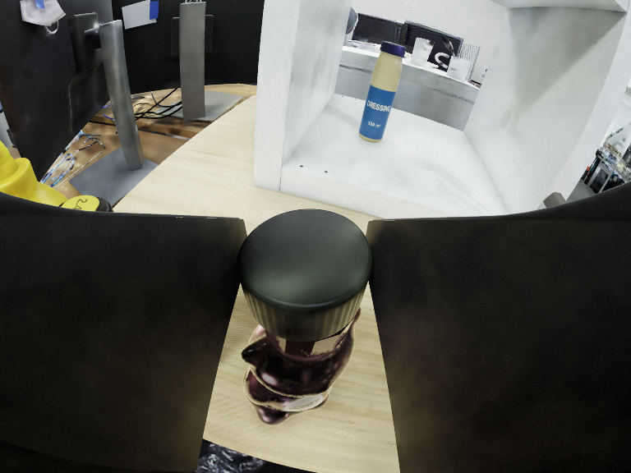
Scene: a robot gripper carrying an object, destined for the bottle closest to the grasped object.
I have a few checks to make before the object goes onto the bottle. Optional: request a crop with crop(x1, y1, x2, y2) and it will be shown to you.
crop(210, 210, 410, 410)
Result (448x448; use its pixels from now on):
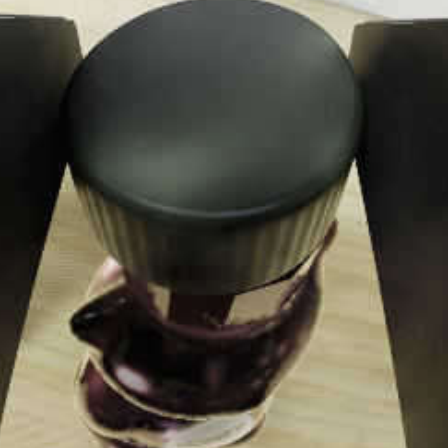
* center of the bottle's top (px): (222, 193)
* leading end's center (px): (211, 172)
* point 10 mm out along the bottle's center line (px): (231, 155)
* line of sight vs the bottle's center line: 33°
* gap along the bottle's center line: 5 mm
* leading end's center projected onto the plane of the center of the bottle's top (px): (207, 192)
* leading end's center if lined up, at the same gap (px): (226, 173)

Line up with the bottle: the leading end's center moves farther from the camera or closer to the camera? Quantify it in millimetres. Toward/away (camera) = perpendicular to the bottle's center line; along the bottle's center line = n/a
0 mm

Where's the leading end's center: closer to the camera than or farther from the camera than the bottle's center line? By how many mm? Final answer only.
0 mm

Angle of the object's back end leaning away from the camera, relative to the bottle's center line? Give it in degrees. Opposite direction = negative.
-5

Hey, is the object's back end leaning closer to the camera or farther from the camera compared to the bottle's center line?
closer
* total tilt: 8°
